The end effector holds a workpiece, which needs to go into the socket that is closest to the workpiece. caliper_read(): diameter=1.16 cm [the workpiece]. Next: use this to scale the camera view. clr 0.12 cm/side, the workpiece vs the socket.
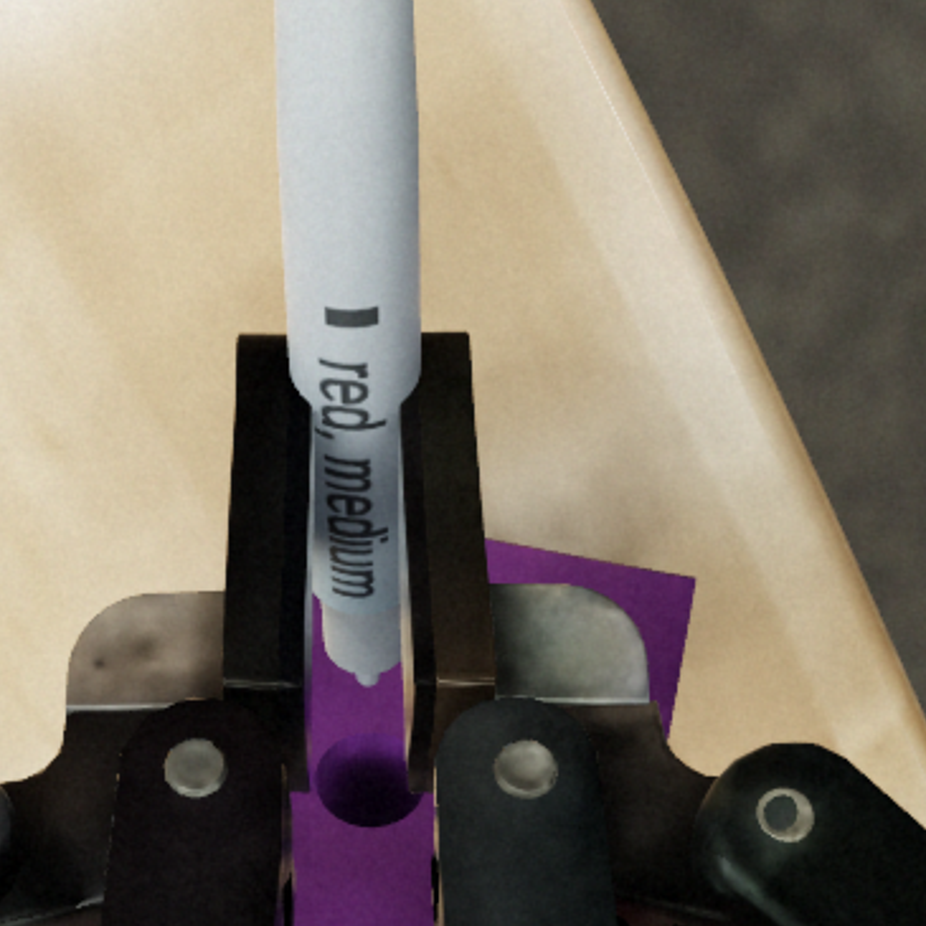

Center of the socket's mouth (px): [370, 779]
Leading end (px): [368, 680]
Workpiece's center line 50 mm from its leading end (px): [357, 389]
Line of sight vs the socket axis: 28 deg
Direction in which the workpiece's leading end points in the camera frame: [0.00, 0.77, 0.63]
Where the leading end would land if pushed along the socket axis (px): [369, 778]
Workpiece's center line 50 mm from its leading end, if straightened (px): [364, 382]
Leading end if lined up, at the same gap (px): [369, 681]
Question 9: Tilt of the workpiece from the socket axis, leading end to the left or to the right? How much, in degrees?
Right, 1 deg
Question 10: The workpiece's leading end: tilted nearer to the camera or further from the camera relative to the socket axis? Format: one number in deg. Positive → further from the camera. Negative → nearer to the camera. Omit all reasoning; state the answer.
1
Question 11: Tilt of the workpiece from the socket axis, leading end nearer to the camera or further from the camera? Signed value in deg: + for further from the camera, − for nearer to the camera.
1
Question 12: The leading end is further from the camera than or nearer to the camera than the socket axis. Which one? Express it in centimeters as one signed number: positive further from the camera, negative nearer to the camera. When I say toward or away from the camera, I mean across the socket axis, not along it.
0.01
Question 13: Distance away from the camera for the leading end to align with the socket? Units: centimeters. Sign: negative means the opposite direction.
-0.01
